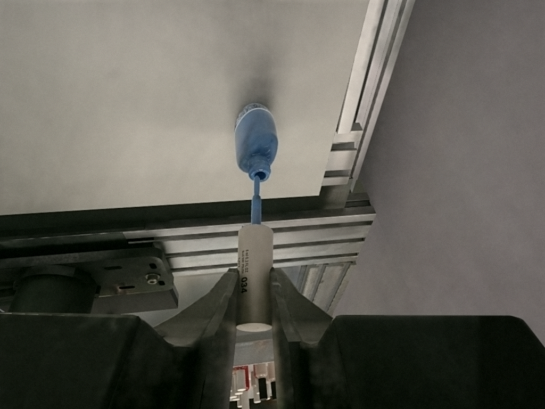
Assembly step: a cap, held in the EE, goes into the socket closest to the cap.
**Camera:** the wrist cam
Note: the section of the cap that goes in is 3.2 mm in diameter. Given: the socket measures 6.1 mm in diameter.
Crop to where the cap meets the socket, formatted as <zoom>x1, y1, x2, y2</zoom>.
<zoom>210, 150, 310, 250</zoom>
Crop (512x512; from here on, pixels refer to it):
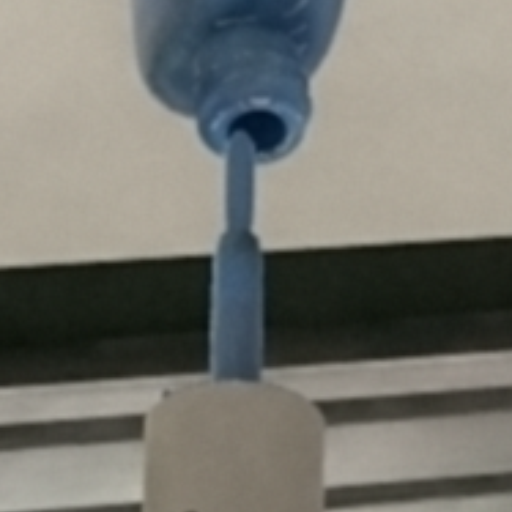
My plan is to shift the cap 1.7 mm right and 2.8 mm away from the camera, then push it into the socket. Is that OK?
No. Tilt the cap's tail end 6° right and 7° towards the camera, pivoting on its leading end. Then make that move, and slide it straight in.
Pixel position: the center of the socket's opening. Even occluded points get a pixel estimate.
[256, 132]
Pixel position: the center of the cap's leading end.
[240, 134]
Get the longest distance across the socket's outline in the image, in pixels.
58
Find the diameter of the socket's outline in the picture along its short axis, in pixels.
42
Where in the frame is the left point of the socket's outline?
[227, 136]
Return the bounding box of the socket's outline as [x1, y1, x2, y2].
[228, 111, 285, 152]
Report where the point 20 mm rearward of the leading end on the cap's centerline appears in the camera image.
[237, 295]
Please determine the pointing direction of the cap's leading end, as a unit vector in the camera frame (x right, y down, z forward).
[-0.01, -0.83, 0.55]
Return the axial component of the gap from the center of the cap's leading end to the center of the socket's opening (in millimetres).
2.9
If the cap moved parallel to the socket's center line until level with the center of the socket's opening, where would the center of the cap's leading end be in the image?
[238, 115]
